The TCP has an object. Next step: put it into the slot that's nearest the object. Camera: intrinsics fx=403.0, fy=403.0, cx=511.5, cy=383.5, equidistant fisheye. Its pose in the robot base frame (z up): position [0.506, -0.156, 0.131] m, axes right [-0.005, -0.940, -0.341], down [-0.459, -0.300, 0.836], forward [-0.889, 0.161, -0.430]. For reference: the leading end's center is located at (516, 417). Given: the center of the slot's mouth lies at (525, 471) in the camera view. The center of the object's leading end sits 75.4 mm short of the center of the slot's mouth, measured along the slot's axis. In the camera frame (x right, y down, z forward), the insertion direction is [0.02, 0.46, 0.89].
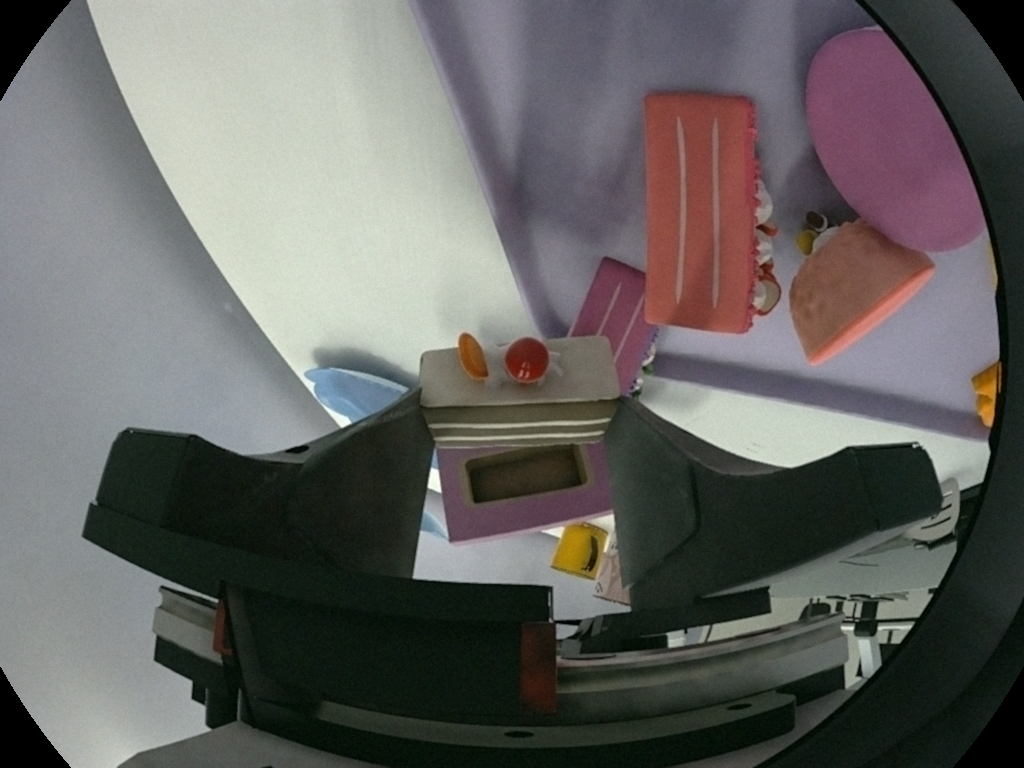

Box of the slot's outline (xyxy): [463, 436, 589, 507]
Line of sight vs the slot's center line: 15 degrees
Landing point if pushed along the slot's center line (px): (517, 468)
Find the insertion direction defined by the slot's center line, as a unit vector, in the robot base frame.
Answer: [-1.00, -0.01, 0.00]
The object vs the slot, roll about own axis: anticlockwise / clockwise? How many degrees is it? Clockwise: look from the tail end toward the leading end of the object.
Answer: 8 degrees clockwise
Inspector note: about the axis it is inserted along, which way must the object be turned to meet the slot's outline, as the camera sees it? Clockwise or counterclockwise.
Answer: counterclockwise
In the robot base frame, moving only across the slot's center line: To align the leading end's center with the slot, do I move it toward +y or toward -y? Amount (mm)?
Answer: 5.2 mm -y
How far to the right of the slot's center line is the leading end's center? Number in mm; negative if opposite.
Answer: -4.9
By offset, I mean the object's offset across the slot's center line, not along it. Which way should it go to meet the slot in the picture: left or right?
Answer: Right
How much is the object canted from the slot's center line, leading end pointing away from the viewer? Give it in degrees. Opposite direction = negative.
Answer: -3
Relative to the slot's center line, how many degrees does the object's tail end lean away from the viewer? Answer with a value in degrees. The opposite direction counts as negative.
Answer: 3
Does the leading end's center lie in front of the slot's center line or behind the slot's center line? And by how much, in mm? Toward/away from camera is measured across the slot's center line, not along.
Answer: 1.8 mm behind
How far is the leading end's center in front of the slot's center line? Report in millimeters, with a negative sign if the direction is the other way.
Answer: -1.8
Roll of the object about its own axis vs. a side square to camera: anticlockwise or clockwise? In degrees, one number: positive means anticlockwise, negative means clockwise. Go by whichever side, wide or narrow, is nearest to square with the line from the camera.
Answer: 6
